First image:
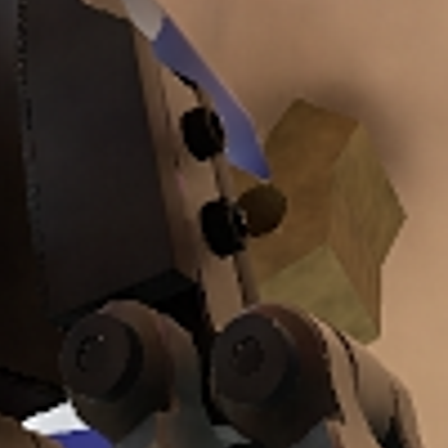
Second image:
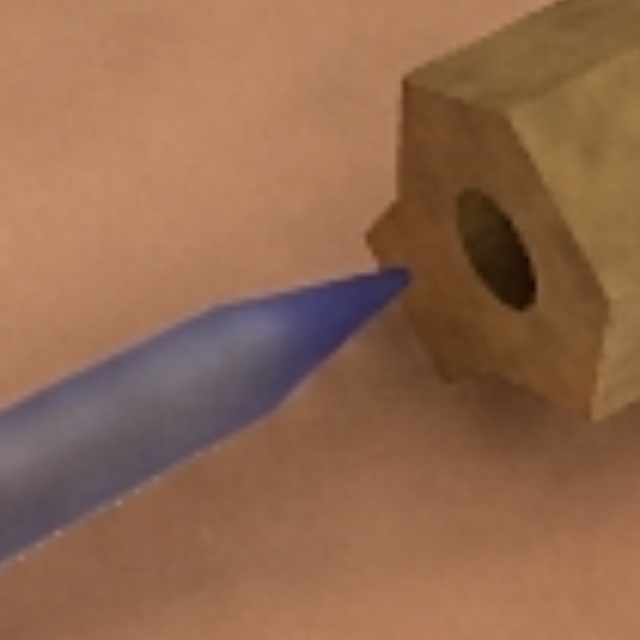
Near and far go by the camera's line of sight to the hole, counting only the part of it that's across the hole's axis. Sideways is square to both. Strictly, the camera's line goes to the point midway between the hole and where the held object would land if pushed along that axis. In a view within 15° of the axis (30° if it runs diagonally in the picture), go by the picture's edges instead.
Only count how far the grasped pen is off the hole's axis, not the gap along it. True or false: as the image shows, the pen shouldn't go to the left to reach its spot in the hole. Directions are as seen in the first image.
False

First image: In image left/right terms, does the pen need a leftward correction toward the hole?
Yes

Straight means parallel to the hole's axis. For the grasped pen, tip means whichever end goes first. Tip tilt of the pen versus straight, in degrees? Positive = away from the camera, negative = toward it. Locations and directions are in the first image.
+3°

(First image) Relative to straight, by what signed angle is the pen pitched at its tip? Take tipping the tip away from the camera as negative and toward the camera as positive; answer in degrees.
-3°

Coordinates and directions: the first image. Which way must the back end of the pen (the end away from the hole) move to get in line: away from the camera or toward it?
Away from the camera

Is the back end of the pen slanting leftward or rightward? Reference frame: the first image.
It slants leftward.

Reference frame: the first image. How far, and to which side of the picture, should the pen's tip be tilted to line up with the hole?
7° to the left
